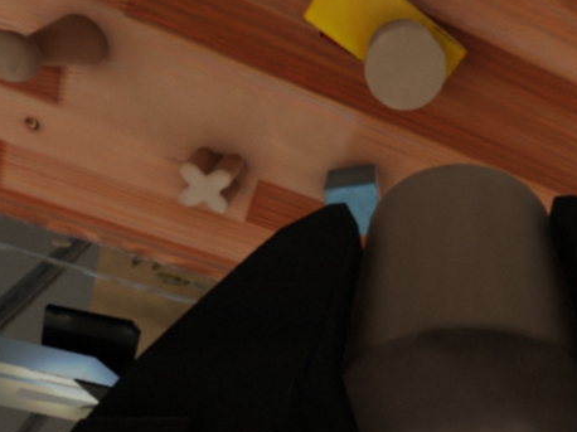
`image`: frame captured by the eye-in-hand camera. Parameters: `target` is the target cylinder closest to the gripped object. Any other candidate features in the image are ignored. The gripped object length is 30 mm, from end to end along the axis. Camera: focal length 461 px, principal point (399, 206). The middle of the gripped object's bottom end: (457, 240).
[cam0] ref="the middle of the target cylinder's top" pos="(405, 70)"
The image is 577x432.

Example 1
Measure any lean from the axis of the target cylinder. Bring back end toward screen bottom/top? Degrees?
Toward screen top, 8°

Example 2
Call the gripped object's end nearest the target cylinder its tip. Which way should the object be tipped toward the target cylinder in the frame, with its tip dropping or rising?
dropping

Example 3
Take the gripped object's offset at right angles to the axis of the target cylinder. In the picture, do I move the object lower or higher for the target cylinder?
Move it higher in the picture.

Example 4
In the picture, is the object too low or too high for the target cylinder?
It's too low in the picture.

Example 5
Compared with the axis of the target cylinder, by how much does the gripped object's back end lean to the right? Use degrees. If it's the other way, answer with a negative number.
-7

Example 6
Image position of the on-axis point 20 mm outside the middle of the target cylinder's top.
(409, 82)

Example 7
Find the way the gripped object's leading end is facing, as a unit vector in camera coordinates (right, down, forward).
[0.08, -0.57, 0.82]

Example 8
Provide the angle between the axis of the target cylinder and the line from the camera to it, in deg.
11°

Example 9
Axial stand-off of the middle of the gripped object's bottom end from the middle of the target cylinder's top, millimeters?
Unclear when looking along the axis: about 87 to 105 mm. A side view would settle it.

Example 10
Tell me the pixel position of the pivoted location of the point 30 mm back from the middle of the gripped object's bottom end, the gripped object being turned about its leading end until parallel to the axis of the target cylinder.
(503, 390)

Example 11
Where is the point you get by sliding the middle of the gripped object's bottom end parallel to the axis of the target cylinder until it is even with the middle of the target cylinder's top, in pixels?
(413, 96)

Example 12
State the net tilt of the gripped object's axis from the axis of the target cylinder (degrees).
11°
